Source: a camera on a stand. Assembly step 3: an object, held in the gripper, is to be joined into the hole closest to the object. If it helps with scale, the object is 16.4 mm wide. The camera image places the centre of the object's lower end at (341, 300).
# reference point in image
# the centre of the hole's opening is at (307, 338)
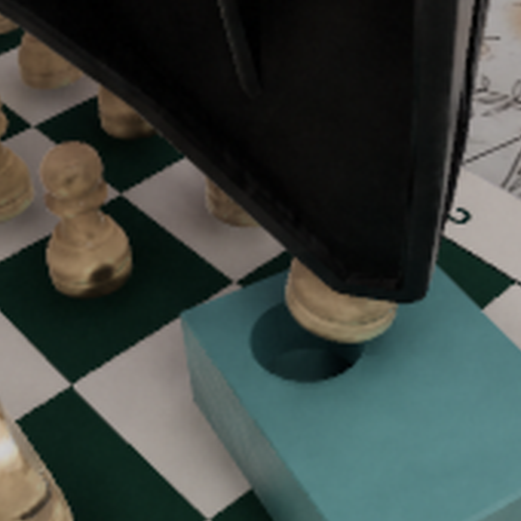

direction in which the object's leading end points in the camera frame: [-0.17, 0.68, 0.71]
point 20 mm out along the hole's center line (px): (304, 235)

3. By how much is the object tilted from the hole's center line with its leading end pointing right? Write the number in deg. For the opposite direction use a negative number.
-9

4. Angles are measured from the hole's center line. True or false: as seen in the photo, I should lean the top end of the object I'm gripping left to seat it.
True

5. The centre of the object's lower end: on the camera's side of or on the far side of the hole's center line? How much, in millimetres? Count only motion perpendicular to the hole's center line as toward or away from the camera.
far side, 3 mm
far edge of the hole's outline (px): (307, 297)
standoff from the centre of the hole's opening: 5 mm
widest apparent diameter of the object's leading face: 112 px
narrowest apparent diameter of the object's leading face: 82 px
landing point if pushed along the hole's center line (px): (340, 325)
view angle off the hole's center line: 44°
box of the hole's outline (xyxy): [249, 298, 365, 382]
